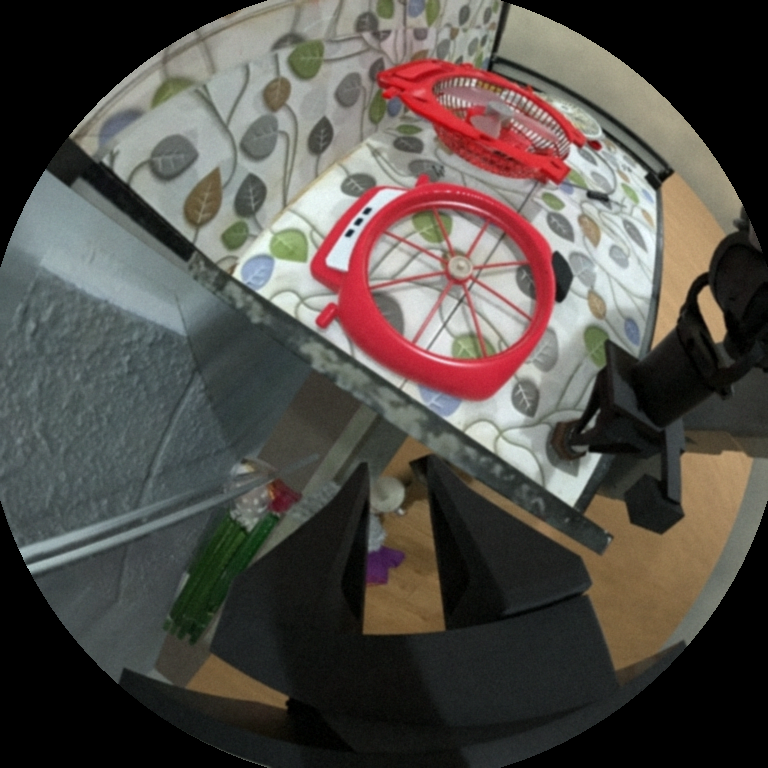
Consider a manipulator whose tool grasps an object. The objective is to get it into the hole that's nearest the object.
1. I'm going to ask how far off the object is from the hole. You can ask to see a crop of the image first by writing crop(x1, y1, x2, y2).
crop(510, 390, 610, 490)
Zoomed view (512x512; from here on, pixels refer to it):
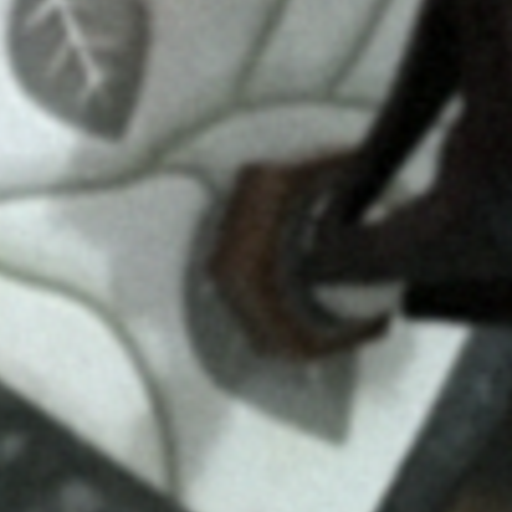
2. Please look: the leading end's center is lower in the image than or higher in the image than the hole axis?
higher
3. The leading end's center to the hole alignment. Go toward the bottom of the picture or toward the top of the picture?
down
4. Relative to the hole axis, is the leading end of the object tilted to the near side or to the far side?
far side
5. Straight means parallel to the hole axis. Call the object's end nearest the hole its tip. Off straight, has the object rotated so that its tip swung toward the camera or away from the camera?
Away from the camera
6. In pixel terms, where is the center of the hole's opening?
(340, 254)
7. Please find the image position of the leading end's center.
(362, 242)
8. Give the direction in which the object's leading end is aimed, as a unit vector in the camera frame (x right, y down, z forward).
[0.16, 0.04, 0.99]
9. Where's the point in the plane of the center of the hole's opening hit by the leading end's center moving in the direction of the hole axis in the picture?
(350, 241)
